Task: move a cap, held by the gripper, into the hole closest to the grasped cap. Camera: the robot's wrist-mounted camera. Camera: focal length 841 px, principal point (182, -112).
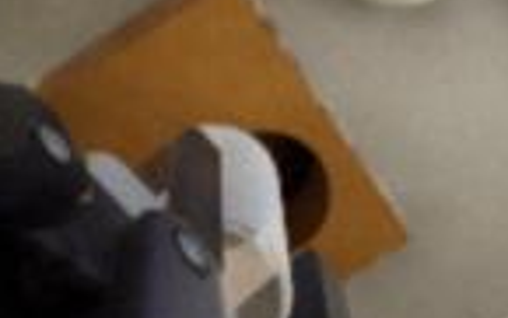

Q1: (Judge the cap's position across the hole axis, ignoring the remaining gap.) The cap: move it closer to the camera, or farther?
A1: Farther
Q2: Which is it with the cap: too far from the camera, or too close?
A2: Too close to the camera, 6.2 mm.
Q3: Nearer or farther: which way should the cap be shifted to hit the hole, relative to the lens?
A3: Farther
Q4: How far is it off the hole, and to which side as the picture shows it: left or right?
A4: 9.1 mm to the left
